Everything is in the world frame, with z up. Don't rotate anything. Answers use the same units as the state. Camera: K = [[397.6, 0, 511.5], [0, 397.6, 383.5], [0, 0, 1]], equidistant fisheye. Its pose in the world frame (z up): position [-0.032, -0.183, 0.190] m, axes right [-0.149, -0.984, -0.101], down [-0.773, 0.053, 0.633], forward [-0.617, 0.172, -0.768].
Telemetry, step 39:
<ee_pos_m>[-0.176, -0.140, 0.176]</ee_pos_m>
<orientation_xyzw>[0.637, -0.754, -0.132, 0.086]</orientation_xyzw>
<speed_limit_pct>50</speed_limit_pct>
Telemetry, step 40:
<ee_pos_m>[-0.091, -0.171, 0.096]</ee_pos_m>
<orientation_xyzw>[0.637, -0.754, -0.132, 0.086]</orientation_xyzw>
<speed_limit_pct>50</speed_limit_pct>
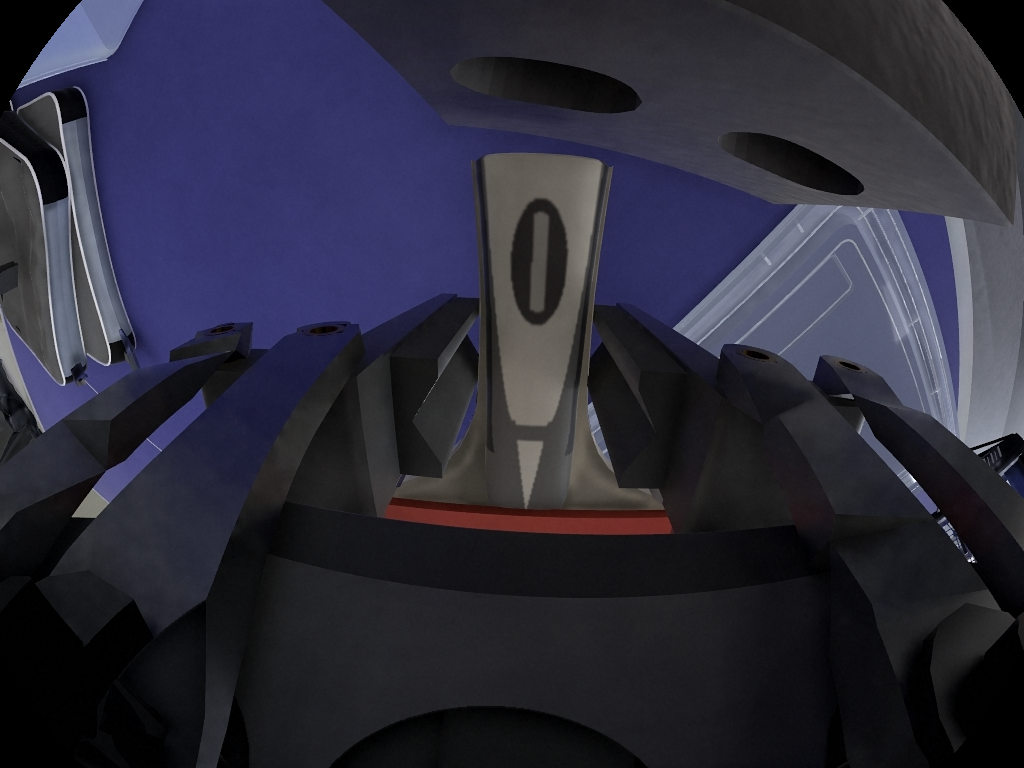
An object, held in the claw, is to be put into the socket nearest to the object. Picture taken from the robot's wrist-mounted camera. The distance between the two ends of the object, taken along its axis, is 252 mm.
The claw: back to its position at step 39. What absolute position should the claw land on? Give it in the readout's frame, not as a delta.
[-0.176, -0.140, 0.176]

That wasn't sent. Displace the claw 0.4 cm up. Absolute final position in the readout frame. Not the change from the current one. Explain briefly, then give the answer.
Now at [-0.091, -0.171, 0.096]
Move by [0.000, 0.000, 0.004]
x: -0.091 + 0.000 = -0.091
y: -0.171 + 0.000 = -0.171
z: 0.096 + 0.004 = 0.100
Final answer: [-0.091, -0.171, 0.100]
